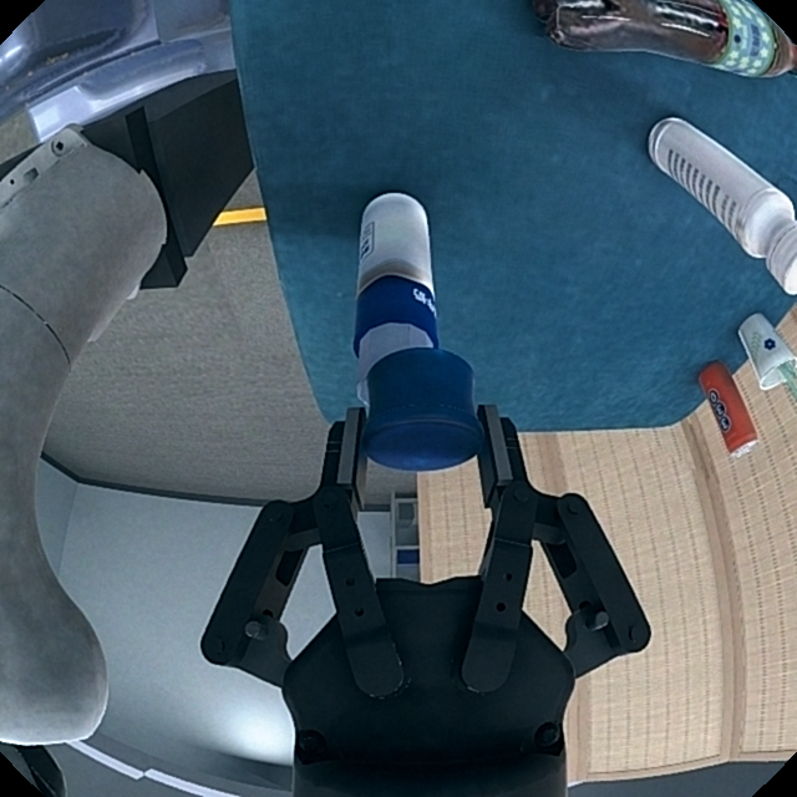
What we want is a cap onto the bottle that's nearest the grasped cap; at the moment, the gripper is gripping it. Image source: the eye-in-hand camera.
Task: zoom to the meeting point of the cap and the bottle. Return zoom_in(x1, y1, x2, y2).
zoom_in(300, 190, 570, 460)
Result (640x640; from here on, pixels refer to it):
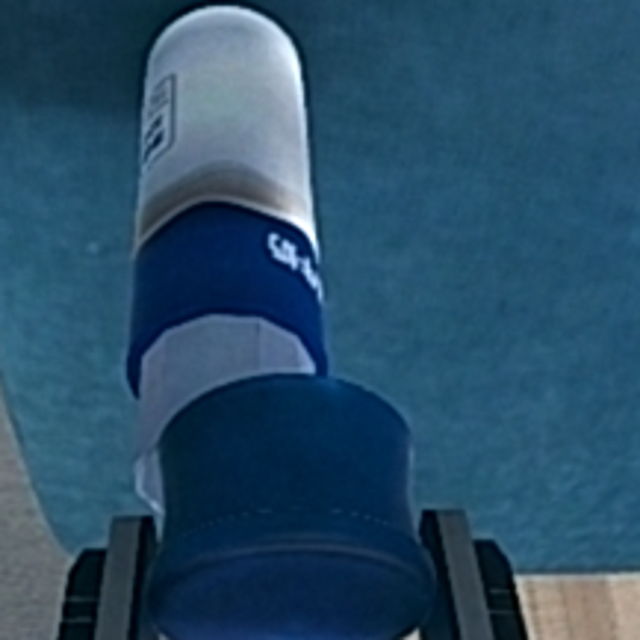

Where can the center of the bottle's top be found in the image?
(228, 480)

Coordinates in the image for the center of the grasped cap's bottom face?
(285, 456)

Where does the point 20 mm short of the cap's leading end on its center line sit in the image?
(289, 552)

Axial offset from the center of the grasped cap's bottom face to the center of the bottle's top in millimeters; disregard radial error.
8.6 mm

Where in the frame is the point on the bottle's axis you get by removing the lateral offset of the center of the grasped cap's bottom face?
(229, 516)

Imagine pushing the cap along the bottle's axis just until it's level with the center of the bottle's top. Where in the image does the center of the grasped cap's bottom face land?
(282, 418)

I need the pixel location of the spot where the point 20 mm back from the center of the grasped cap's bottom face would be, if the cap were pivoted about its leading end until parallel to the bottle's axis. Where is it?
(290, 552)

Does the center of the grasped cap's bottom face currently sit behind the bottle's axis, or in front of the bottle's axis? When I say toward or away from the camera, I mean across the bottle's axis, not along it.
in front

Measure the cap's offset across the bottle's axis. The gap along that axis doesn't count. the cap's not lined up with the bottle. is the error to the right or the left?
to the right

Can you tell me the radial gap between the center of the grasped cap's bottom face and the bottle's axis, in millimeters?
23.2
